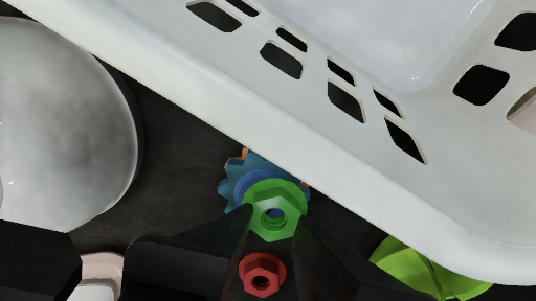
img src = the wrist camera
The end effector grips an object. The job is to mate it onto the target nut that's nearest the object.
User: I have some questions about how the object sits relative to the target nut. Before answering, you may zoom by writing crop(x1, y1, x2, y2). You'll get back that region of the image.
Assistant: crop(230, 110, 370, 250)
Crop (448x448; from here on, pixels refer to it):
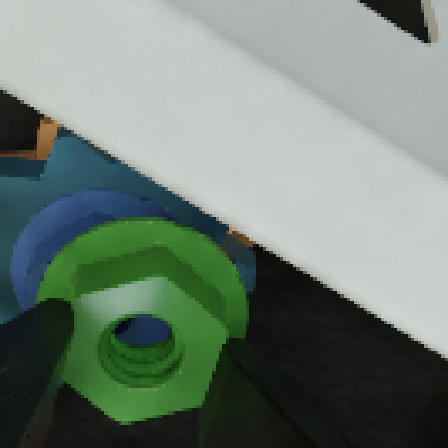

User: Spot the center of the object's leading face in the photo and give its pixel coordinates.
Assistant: (141, 310)

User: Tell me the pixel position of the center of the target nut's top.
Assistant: (98, 309)

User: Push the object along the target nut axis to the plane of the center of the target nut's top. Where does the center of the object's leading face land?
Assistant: (143, 290)

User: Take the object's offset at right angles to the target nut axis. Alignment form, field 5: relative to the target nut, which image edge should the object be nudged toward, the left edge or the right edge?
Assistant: Left edge

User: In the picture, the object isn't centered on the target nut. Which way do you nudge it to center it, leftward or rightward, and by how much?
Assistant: Leftward, 7.0 mm

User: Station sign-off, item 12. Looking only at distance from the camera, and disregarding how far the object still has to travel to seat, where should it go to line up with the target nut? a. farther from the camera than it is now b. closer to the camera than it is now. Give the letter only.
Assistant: a

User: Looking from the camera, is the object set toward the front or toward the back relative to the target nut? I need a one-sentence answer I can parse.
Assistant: It is set toward the front.
